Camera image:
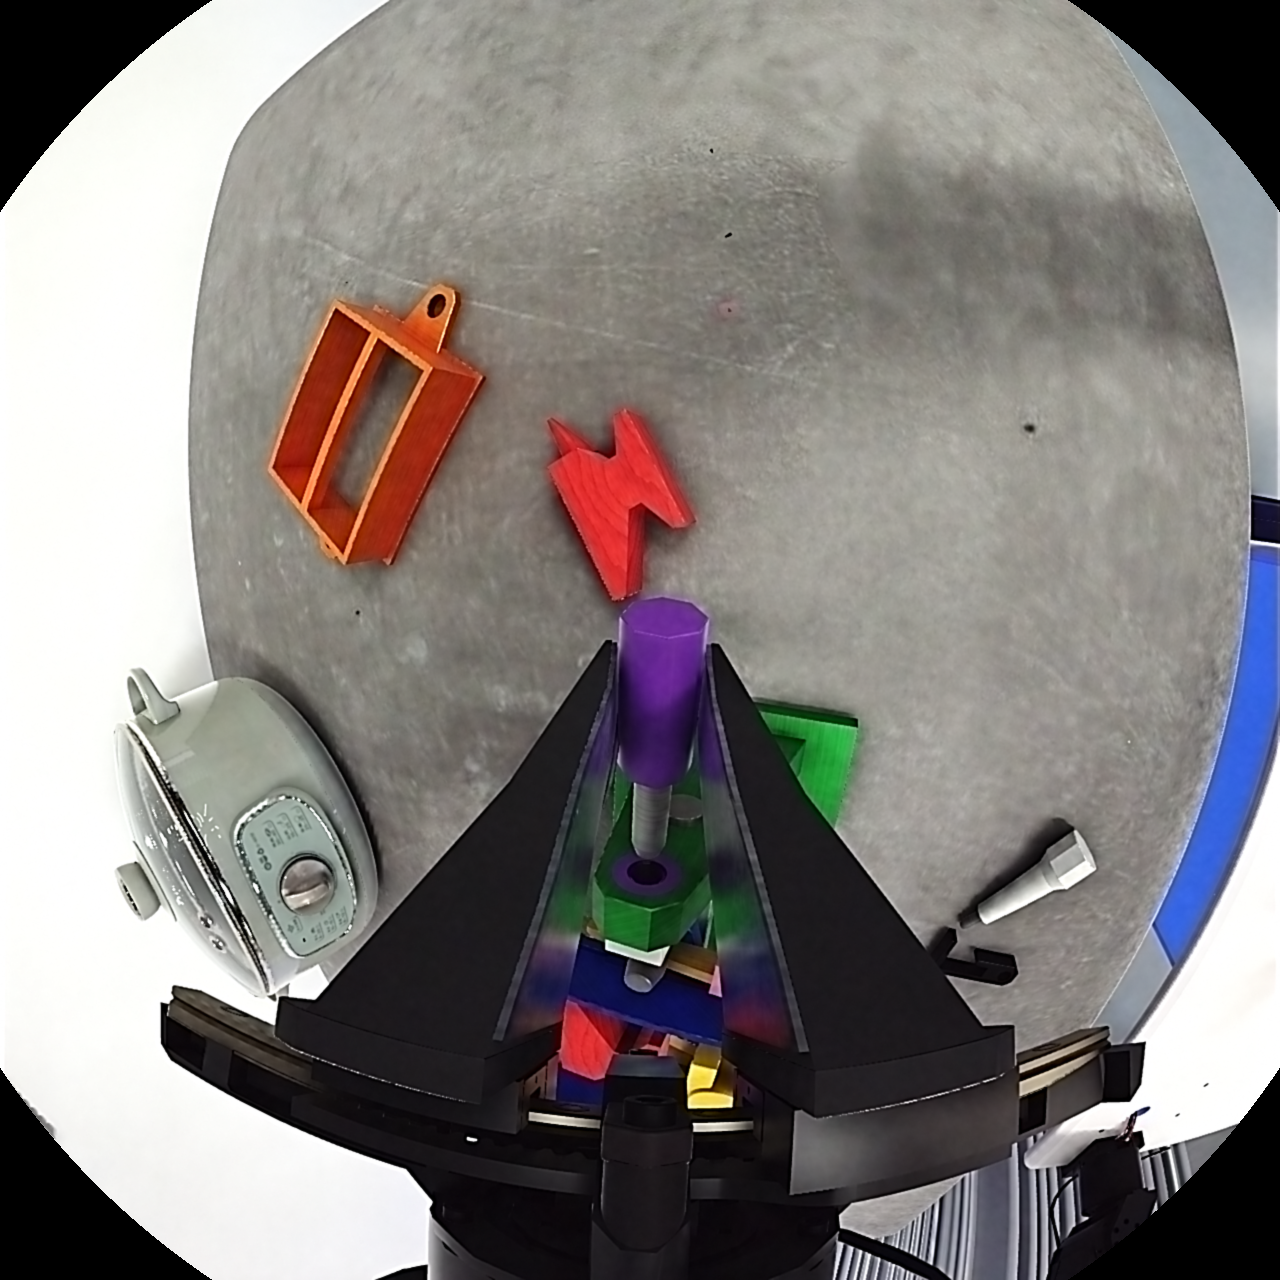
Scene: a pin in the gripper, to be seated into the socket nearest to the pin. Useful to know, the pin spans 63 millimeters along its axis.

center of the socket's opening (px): (647, 872)
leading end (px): (648, 850)
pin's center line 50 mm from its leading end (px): (660, 679)
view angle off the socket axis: 51°
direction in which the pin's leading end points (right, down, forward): [-0.04, 0.86, 0.50]
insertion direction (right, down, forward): [-0.04, 0.97, 0.25]
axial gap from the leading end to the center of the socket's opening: 10 mm
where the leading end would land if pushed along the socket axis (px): (646, 881)
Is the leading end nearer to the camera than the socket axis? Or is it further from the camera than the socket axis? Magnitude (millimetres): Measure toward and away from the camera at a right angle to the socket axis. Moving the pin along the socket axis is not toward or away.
nearer, 4 mm
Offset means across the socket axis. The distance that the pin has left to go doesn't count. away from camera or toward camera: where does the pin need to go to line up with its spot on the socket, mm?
away from camera, 4 mm
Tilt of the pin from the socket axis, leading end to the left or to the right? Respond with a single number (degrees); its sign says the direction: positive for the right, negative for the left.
-1
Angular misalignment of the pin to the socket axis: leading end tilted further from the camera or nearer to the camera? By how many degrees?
further, 16°
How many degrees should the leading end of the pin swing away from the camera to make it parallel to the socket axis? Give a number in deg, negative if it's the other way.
-16
